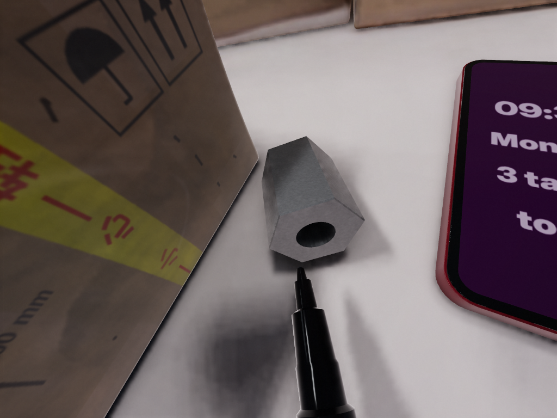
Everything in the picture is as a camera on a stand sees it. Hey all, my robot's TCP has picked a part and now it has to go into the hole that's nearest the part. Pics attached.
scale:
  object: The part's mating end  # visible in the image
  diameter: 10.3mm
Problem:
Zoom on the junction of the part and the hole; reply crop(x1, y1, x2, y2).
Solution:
crop(160, 170, 370, 380)
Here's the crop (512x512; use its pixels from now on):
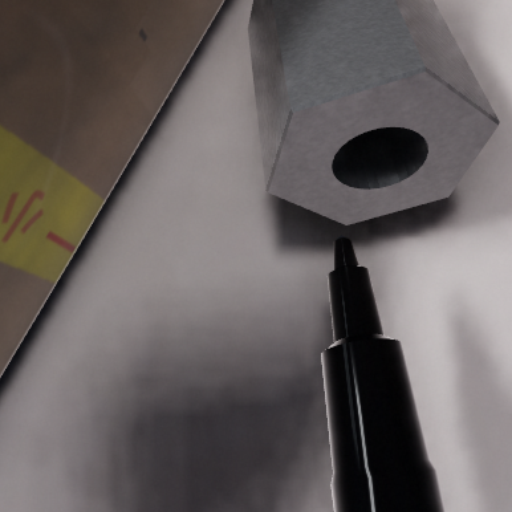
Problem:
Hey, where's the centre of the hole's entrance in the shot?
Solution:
(380, 160)
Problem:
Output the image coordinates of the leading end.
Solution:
(341, 234)
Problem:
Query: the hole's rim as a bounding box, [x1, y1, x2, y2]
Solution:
[332, 126, 428, 189]
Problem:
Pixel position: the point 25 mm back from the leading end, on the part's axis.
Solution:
(377, 445)
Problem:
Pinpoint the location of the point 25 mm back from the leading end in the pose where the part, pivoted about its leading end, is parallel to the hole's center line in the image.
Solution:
(385, 439)
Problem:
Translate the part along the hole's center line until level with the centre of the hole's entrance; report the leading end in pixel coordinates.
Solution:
(328, 177)
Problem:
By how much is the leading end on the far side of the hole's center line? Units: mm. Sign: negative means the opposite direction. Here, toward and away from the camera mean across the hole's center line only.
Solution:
+1.2
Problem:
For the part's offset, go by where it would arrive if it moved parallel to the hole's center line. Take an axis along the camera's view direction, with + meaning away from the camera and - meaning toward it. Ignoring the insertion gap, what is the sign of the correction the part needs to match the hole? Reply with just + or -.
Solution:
-
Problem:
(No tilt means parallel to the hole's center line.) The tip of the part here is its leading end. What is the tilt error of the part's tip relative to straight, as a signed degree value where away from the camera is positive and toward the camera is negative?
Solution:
-7°
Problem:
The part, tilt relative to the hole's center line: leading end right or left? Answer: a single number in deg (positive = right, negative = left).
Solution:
+3
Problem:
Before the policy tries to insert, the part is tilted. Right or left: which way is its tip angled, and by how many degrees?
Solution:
Right, 3 degrees
